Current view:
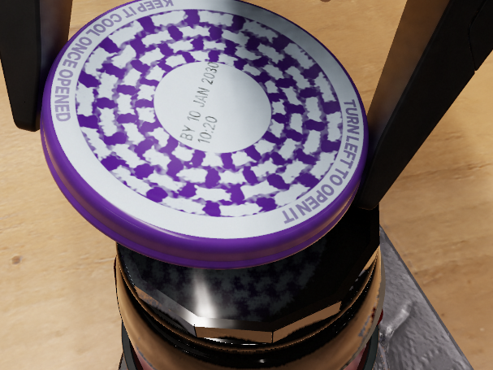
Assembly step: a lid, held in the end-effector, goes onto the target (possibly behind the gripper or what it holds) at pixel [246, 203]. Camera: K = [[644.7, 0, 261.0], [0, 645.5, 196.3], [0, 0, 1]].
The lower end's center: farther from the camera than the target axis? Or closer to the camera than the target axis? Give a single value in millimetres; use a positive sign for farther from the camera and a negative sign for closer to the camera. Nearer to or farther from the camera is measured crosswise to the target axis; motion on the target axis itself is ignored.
10.1
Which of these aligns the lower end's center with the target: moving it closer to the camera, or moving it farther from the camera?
Closer
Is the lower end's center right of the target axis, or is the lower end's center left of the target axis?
Left
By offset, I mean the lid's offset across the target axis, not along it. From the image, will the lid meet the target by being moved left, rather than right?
No
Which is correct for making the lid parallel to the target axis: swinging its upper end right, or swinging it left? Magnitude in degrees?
Left, 11 degrees
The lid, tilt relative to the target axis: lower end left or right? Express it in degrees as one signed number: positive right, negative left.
-11
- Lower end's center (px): [209, 126]
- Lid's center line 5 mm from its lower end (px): [212, 110]
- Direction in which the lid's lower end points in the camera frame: [-0.20, 0.54, 0.82]
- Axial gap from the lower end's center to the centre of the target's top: 15.6 mm
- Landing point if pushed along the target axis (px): [213, 168]
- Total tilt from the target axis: 11 degrees
